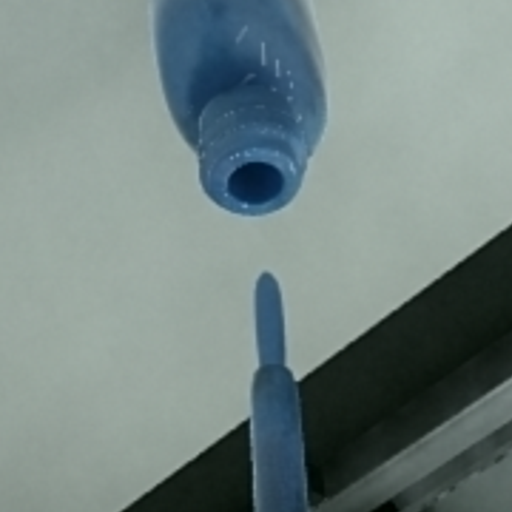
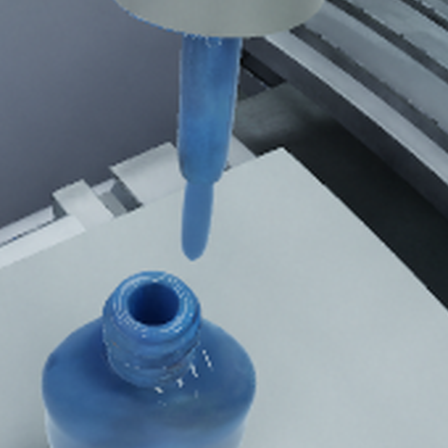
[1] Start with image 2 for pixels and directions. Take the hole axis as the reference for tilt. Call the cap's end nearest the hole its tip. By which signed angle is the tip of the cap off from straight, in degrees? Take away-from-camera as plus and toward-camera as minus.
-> +2°
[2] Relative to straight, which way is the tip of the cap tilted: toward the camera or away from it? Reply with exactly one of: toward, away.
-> away
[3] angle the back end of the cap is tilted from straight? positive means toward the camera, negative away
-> +2°
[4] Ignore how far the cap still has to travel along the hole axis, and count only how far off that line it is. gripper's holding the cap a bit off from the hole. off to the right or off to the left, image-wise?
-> to the right
